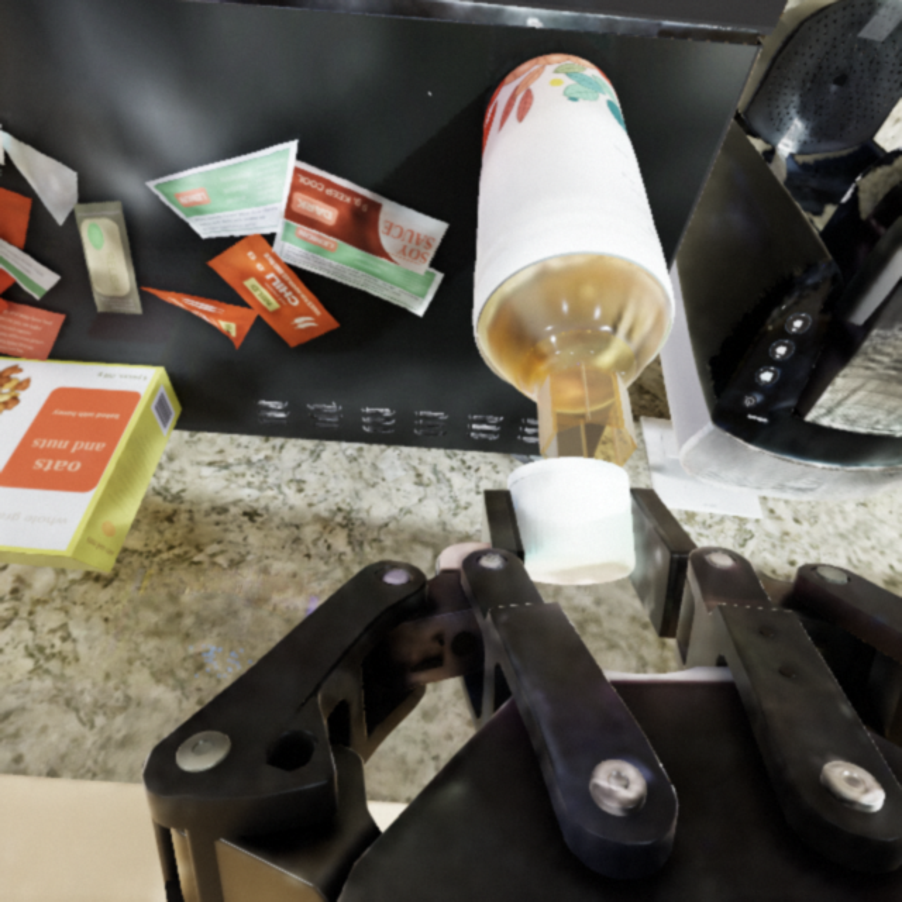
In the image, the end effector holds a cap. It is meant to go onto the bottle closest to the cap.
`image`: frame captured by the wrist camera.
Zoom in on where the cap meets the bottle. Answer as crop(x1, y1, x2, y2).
crop(440, 370, 710, 640)
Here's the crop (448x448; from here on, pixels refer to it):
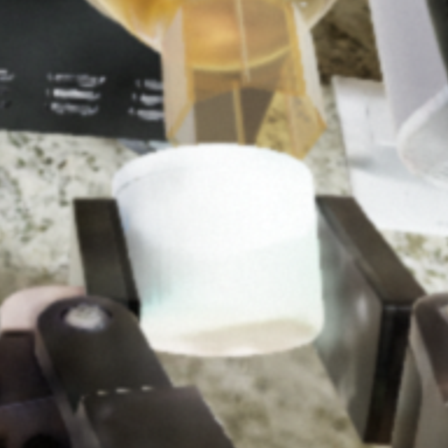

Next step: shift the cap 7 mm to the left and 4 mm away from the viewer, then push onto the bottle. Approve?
Not yet. That move goes the wrong way. Tilt the cap's rear end 4° to the right and 13° toward the viewer, pivoting on its leading end. Move the cap 7 mm to the right and 4 mm away from the viewer. Then guide it straight on.
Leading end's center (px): (210, 182)
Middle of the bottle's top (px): (245, 132)
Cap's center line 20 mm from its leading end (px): (213, 304)
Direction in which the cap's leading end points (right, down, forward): [0.05, -0.91, 0.42]
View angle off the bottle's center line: 52°
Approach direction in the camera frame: [0.04, -0.79, 0.62]
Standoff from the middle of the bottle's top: 12 mm
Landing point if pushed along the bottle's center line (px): (204, 122)
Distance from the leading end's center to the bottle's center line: 8 mm
